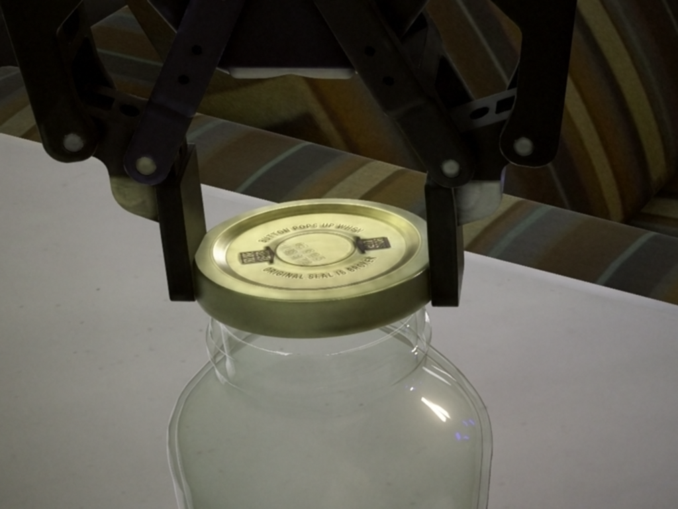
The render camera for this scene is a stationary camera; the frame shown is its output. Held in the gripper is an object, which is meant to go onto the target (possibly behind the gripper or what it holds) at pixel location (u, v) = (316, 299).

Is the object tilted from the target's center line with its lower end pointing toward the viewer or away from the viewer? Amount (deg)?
toward, 5.5°

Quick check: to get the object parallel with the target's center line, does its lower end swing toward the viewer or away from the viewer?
away

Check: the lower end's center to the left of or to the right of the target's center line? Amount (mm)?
right, 0.8 mm

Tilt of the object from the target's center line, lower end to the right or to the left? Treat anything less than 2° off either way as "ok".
ok
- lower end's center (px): (318, 283)
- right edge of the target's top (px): (423, 292)
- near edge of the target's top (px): (320, 357)
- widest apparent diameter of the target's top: 212 px
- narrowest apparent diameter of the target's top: 110 px
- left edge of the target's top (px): (208, 306)
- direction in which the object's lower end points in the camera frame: [0.06, 0.91, 0.42]
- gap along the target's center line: 5.1 mm
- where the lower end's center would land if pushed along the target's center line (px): (319, 299)
